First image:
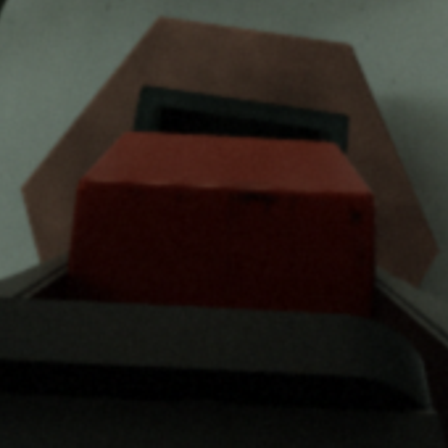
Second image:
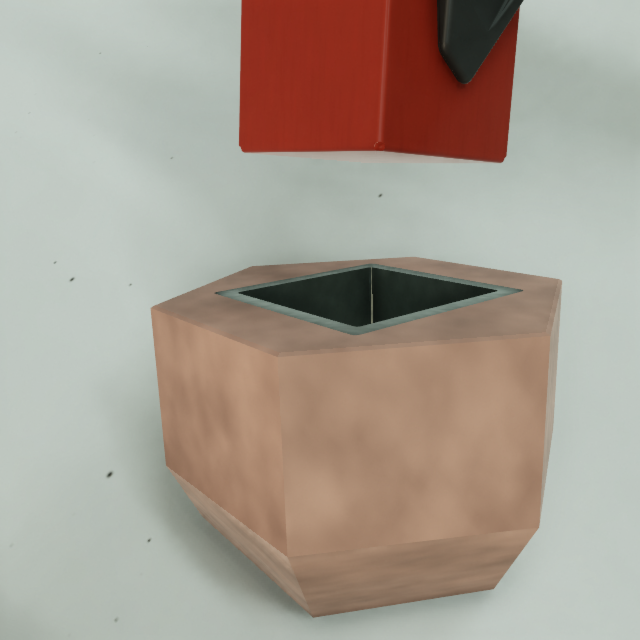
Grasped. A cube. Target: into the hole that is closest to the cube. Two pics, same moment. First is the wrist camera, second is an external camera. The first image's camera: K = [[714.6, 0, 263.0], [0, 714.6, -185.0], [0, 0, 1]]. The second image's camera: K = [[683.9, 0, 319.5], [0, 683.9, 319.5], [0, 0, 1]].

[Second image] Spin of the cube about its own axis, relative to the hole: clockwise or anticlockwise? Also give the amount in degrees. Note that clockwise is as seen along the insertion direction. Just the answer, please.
anticlockwise, 5°

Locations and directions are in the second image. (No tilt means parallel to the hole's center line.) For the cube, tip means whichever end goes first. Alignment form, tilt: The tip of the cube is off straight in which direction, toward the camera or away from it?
The tip is off straight by 4° toward the camera.

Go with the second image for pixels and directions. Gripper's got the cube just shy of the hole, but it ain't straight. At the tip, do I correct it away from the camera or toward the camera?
Away

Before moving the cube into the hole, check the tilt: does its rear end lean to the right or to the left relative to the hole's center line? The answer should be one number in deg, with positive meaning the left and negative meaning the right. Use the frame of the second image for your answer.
-4

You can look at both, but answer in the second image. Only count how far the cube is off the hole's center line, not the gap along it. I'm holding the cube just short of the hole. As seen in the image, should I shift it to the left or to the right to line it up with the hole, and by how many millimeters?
To the left, 2 mm

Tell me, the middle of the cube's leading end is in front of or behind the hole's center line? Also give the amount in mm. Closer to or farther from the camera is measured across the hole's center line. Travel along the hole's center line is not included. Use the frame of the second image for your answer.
behind, 1 mm

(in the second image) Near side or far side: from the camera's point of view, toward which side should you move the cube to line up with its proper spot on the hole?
Near side

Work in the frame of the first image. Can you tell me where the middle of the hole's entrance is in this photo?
(229, 219)

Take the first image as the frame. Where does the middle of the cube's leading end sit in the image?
(223, 258)

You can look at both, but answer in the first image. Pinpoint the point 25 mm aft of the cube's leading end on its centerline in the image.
(220, 302)

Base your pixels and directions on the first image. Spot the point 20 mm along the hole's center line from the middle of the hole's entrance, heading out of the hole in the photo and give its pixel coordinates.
(228, 233)

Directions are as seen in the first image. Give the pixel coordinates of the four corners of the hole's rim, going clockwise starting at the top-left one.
(154, 105), (331, 131), (311, 346), (117, 316)

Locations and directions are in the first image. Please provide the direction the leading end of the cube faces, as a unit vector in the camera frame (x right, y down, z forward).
[-0.03, 0.26, 0.96]

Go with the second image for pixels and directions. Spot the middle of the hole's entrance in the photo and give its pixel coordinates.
(365, 291)

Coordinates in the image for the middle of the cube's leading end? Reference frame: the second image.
(371, 158)

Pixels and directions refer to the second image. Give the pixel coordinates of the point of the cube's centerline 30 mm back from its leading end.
(378, 36)

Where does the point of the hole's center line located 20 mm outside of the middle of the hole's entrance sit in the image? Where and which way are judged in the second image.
(364, 218)

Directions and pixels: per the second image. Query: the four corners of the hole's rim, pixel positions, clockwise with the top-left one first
(236, 292), (370, 267), (499, 290), (357, 327)

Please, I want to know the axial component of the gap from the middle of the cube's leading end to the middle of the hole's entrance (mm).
35 mm

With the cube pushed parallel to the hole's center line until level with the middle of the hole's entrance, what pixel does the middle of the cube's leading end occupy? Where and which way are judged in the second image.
(373, 290)

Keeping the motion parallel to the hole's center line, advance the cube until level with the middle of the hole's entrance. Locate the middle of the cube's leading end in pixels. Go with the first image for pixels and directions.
(225, 229)
